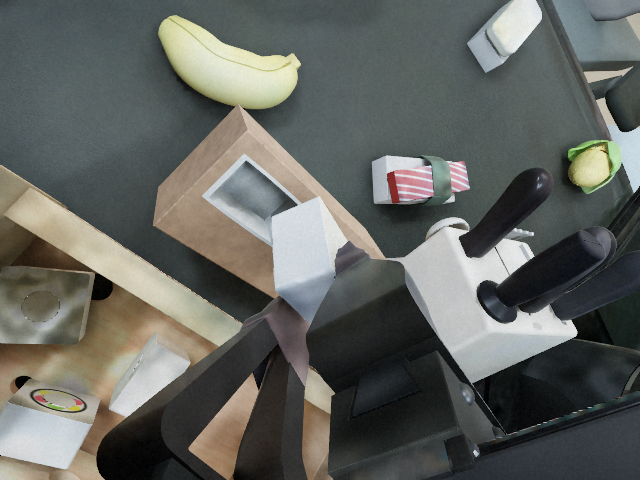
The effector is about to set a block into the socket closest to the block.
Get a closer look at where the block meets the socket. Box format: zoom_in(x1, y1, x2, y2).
zoom_in(130, 130, 390, 390)
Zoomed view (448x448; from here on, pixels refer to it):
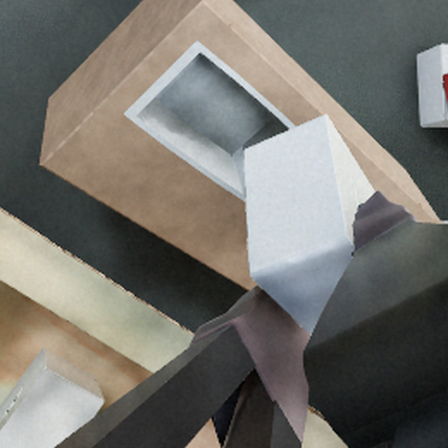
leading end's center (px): (317, 177)
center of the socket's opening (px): (223, 129)
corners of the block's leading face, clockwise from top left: (243, 146), (324, 110), (382, 204), (311, 231)
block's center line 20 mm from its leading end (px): (327, 239)
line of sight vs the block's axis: 46.2 degrees
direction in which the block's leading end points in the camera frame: [-0.12, -0.73, 0.68]
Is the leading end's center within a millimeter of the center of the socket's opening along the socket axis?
no
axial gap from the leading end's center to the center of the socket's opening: 28 mm
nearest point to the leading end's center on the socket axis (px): (241, 186)
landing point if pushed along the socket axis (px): (291, 122)
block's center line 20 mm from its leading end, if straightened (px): (341, 226)
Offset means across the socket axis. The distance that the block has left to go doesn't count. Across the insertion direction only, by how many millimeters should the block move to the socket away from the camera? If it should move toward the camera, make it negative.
-6 mm
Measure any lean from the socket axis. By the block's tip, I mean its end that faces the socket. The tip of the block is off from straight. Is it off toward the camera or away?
toward
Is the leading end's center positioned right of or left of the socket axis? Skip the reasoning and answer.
right
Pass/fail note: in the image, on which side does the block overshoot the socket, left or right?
Right
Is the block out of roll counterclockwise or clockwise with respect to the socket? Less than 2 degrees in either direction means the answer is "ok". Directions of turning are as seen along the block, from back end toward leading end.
clockwise
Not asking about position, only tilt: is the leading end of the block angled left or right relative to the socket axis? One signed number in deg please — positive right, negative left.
11.3
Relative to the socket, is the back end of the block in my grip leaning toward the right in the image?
No
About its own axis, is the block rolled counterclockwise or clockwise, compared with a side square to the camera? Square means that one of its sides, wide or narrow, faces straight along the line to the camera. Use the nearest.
counterclockwise
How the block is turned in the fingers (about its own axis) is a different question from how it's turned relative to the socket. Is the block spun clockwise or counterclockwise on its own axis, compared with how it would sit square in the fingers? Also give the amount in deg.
clockwise, 8.4 degrees
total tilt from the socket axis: 13.8 degrees
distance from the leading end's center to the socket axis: 19 mm
